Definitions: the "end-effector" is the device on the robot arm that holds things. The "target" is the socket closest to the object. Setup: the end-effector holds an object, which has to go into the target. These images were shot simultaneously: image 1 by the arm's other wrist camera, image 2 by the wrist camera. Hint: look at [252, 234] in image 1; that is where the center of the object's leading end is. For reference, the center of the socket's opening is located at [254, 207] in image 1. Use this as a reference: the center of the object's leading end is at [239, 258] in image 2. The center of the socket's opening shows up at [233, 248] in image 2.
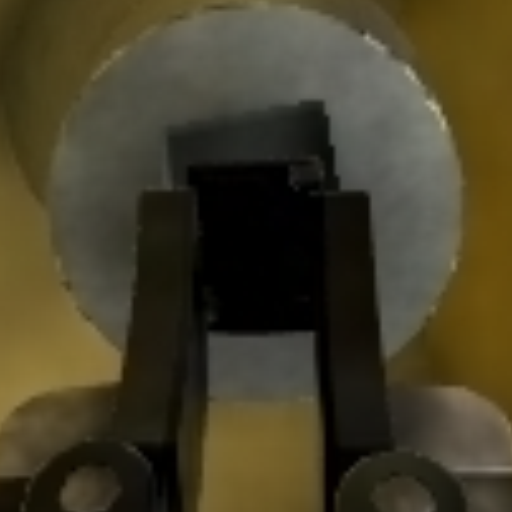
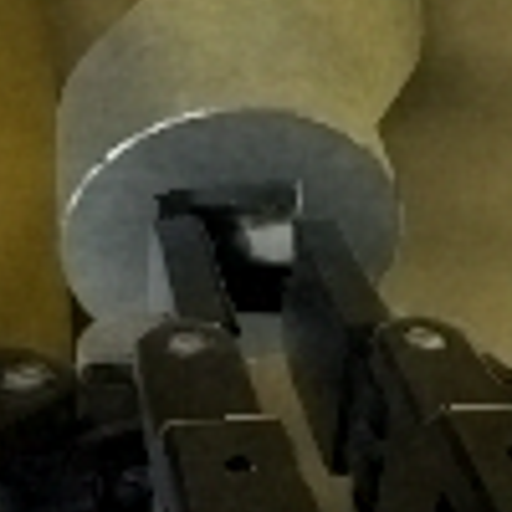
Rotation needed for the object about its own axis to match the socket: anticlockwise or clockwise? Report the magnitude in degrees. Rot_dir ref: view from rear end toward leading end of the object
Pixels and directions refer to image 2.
Anticlockwise, 9°
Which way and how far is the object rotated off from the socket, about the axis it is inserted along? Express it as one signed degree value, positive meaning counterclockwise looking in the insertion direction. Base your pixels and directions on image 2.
-9°
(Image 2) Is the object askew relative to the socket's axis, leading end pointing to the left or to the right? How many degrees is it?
0°
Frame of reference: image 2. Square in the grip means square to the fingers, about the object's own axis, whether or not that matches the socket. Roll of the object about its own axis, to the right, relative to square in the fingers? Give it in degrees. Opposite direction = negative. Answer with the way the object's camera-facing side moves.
1
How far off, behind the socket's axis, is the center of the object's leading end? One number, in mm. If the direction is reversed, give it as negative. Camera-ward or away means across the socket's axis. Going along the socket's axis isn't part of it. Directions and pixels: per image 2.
-1.8
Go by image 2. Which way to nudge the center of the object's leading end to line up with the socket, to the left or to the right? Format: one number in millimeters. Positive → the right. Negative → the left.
-0.6
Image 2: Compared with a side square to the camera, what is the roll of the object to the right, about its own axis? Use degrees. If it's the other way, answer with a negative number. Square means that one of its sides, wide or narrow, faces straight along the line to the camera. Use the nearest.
14
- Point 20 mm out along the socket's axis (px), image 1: [250, 273]
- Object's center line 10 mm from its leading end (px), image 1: [253, 273]
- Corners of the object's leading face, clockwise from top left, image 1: [182, 157], [321, 155], [322, 309], [186, 311]
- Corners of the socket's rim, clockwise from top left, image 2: [155, 193], [305, 177], [303, 298], [167, 312]
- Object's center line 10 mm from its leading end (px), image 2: [246, 301]
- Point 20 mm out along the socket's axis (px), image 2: [250, 343]
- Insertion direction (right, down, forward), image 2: [0.02, -0.72, 0.69]
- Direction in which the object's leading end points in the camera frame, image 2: [0.05, -0.67, 0.74]
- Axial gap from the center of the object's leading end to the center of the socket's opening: 4.1 mm
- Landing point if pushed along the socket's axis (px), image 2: [236, 239]
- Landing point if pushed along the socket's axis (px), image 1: [253, 221]
